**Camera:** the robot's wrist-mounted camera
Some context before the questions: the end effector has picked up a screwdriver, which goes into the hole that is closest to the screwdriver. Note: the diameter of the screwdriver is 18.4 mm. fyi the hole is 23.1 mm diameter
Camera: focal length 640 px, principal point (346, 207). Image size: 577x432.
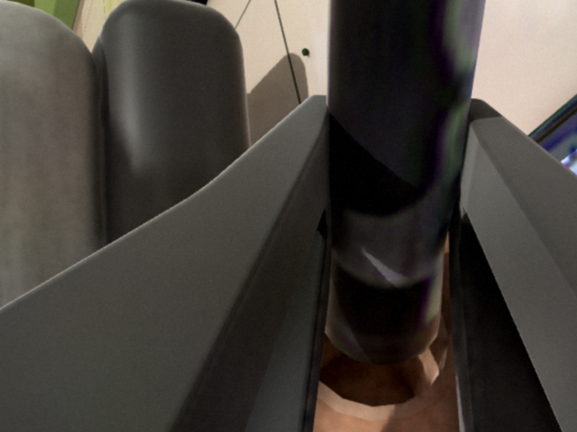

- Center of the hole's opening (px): (375, 334)
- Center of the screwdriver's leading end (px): (380, 320)
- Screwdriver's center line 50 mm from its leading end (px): (403, 26)
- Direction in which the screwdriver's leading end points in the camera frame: [-0.01, 0.74, 0.67]
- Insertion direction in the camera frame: [-0.06, 0.61, 0.79]
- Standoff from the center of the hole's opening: 2.5 mm
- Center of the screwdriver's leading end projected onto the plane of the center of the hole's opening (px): (378, 327)
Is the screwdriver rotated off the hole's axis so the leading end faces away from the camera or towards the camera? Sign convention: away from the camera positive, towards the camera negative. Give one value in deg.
-9
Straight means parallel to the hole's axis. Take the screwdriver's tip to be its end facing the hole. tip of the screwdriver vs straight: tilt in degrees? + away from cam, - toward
-9°
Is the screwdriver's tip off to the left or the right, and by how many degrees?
The right, 4°
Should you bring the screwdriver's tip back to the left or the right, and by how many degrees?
The left, 4°
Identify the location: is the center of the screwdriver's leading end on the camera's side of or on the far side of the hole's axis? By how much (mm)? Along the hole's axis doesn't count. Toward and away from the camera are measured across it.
Far side, 1.3 mm
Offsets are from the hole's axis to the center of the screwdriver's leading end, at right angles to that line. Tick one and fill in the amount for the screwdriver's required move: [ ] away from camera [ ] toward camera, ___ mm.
Toward camera, 1.3 mm
